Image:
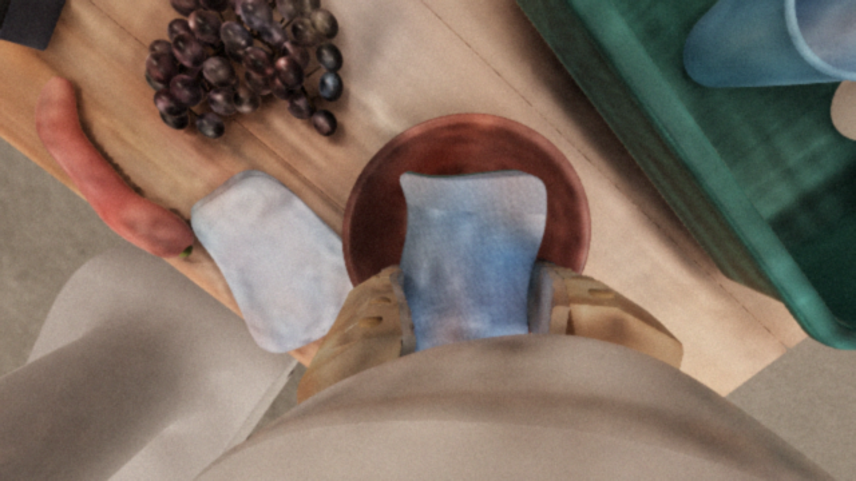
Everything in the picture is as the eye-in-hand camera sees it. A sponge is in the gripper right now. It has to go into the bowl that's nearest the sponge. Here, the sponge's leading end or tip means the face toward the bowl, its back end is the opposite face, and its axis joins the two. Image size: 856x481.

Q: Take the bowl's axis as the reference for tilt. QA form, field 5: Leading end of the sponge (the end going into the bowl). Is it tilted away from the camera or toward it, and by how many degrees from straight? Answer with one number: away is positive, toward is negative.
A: -3°
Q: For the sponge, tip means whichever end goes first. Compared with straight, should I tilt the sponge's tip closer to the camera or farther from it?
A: Farther from the camera.
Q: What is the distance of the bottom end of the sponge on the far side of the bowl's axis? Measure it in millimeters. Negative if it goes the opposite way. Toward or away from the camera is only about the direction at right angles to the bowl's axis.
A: +14.9
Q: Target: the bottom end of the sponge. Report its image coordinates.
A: (465, 272)
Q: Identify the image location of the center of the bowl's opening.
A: (461, 244)
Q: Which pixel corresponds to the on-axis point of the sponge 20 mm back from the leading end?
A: (466, 287)
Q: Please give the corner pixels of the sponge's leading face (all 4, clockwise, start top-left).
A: (404, 170), (534, 169), (518, 360), (410, 354)
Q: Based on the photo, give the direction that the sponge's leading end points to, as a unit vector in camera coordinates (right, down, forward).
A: [0.09, -0.29, 0.95]
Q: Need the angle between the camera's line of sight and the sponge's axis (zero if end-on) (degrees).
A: 23
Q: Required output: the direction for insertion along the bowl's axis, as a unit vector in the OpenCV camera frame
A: [0.08, -0.24, 0.97]
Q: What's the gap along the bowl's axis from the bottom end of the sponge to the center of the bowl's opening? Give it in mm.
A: Hard to tell when looking along the axis: roughly 0 to 13 mm. A look from the side would settle it.
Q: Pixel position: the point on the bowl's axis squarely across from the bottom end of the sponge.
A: (462, 248)
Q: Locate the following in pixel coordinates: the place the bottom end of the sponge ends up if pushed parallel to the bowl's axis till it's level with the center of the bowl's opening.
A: (465, 267)
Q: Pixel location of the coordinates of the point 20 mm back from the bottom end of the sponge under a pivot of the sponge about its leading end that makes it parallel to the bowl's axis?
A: (467, 285)
